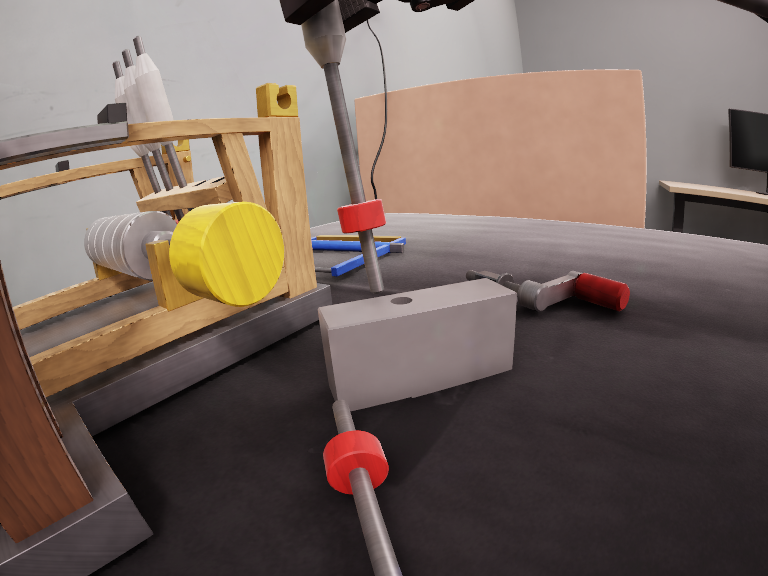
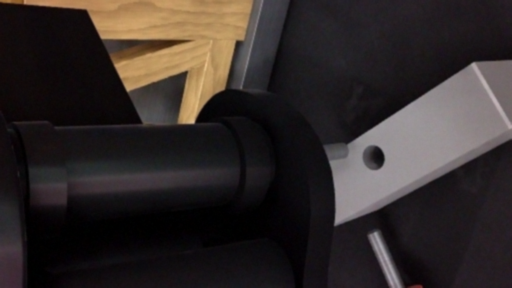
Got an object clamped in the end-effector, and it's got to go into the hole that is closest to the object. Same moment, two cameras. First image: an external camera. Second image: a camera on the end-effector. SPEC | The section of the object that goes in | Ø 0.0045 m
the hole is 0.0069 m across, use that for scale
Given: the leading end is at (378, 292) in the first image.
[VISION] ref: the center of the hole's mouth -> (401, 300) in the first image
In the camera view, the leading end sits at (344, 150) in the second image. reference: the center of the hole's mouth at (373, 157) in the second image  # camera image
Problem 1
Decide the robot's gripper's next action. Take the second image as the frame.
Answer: Swing the object's back end 3 deg toward the bottom of the picture and 7 deg nearer to the camera, pivoting on its leading end. Move the object 4 mm toward the bottom of the picture and 7 mm nearer to the camera. Then slide it straight in.

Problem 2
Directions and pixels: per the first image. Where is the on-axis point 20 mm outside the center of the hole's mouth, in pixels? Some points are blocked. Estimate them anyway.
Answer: (397, 237)

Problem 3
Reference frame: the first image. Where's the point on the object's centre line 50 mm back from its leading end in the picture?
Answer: (345, 137)

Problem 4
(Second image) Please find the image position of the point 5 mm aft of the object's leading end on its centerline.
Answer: (332, 152)

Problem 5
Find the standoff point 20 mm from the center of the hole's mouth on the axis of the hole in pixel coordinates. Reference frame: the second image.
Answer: (331, 168)

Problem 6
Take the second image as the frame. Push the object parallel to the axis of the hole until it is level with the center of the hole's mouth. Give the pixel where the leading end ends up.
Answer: (348, 149)

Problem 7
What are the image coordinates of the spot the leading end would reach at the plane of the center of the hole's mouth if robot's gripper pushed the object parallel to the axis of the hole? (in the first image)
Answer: (378, 298)

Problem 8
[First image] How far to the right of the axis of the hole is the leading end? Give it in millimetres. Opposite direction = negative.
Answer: -7
